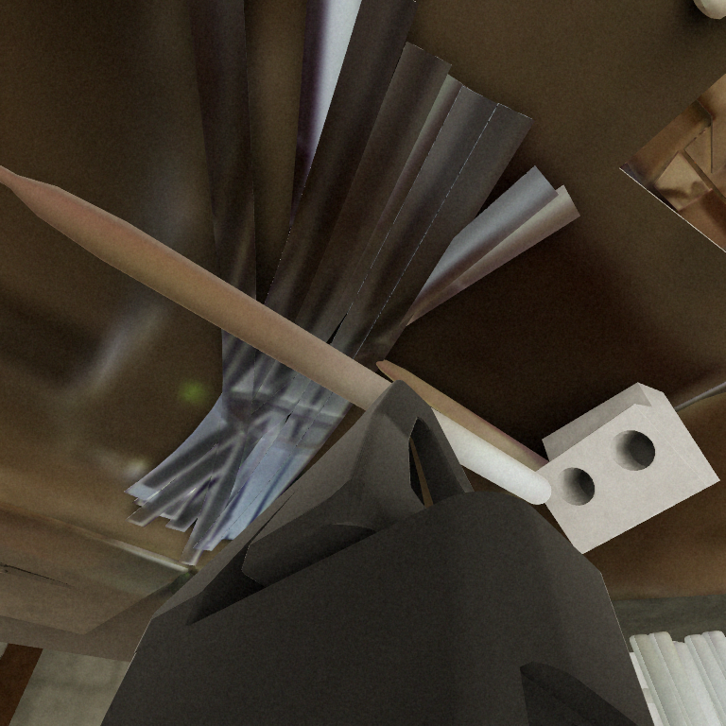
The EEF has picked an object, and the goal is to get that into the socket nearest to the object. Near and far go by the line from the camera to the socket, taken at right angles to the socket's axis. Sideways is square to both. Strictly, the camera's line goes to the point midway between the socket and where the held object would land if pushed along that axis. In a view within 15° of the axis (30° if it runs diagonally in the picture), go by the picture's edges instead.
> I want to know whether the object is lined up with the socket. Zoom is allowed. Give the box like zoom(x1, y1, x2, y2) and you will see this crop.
zoom(490, 430, 640, 580)
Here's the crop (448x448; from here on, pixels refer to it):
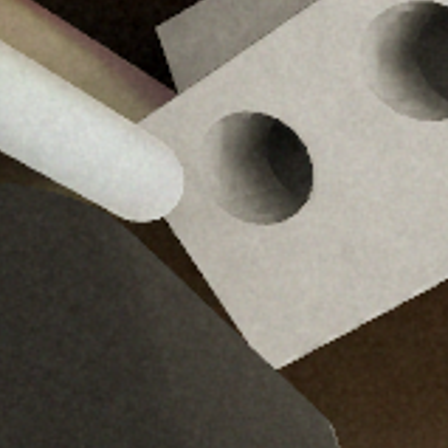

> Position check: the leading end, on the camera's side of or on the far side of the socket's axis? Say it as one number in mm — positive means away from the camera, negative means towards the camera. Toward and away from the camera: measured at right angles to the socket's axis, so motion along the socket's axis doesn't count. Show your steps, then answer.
Leading end at (147, 182), socket at (254, 167)
Gap along the axis ≈ 34.0 mm
Pushed straight in, it lands at (238, 163)
Its miss has a component of 13.6 px away from the camera
Scale that way ≈ 6.37 px/mm
Offset = 13.6 / 6.37 = 2.1 mm
So: +2.1

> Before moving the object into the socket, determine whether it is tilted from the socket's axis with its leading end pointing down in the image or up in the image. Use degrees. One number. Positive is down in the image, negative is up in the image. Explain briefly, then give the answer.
Leading end at (147, 182)
30 mm back along its center line: (40, 119)
If it were straight, that would be at (44, 203)
The difference has a component of 83.4 px up in the image
At about 8.45 px/mm, that's 83.4 / 8.45 = 9.9 mm
Its back end leans asin(9.9 / 30) = 19° that way, so its leading end points down in the image
So: +19

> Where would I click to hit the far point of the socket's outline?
(201, 178)

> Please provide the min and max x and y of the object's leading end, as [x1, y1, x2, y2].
[108, 142, 187, 223]

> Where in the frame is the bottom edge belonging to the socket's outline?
(274, 224)

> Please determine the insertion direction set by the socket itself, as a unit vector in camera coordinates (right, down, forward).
[0.70, 0.11, 0.70]

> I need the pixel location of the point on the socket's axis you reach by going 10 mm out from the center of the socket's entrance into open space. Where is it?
(230, 172)

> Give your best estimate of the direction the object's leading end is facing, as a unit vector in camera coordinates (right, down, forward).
[0.68, 0.43, 0.59]

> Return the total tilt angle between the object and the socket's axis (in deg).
20 deg
